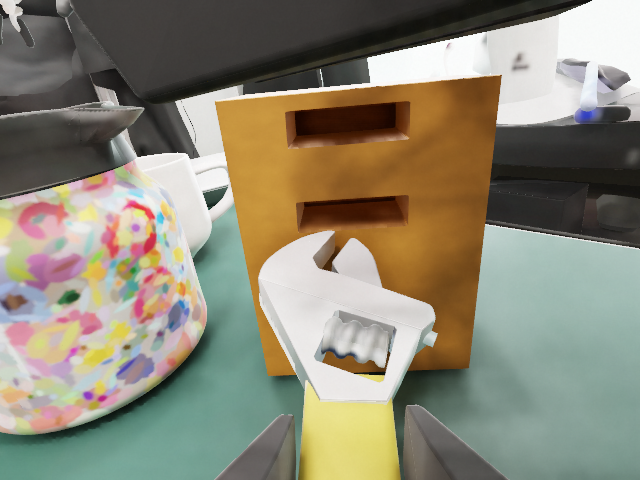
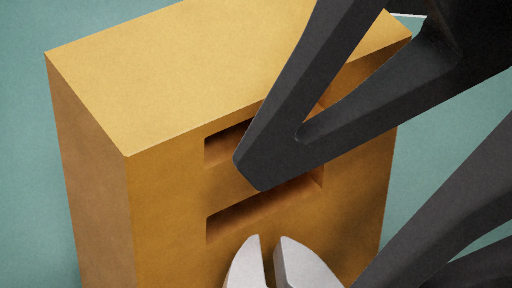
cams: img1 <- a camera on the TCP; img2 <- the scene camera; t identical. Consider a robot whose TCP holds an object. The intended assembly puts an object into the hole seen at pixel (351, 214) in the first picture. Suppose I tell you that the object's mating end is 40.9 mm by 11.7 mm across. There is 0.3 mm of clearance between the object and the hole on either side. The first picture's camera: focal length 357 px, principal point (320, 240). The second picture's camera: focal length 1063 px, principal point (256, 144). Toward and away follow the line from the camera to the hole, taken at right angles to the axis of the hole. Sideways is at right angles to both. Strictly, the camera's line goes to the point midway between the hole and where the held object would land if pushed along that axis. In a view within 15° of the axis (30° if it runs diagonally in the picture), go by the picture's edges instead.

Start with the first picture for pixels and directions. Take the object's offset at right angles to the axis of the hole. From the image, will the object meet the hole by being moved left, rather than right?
No
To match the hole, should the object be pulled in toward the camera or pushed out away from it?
Pulled in
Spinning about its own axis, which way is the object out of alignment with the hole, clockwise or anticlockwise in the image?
It's out clockwise.
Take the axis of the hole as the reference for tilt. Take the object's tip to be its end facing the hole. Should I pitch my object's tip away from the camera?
Yes.
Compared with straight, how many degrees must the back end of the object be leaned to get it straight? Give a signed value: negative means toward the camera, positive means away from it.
-13.2°
